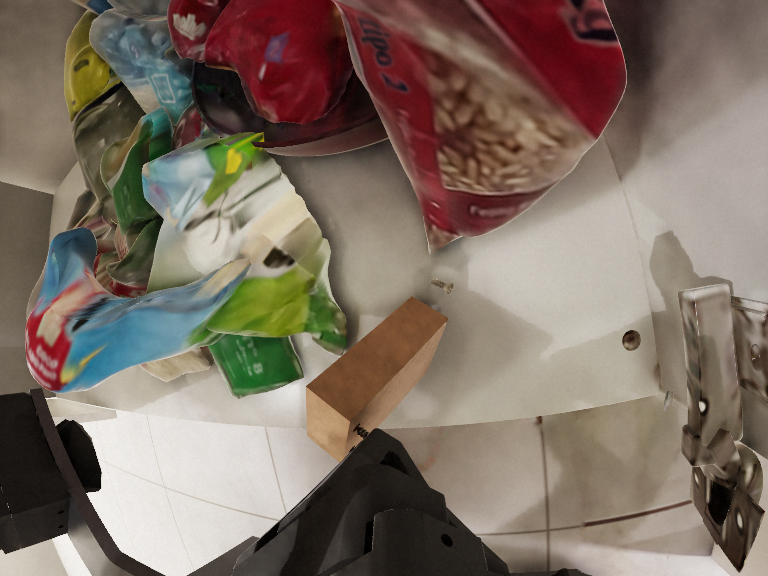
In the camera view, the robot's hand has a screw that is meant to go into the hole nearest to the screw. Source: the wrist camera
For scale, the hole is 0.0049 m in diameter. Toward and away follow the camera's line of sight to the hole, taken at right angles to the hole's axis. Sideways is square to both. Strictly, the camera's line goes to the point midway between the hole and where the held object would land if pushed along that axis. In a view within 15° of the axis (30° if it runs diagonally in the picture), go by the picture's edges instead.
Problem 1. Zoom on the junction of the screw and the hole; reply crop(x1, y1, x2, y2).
crop(320, 370, 420, 470)
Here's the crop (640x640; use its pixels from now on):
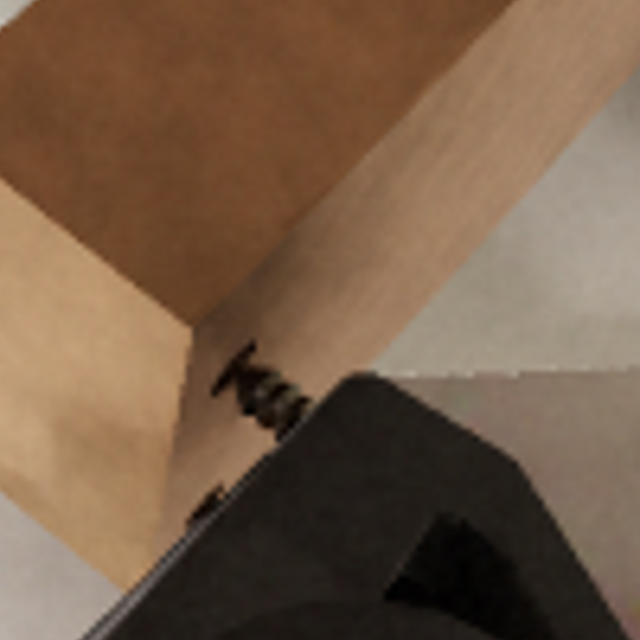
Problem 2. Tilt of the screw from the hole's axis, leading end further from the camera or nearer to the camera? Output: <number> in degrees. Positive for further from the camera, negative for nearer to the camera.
0
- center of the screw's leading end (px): x=239, y=374
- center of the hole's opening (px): x=234, y=369
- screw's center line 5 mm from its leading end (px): x=294, y=418
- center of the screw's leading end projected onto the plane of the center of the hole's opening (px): x=229, y=366
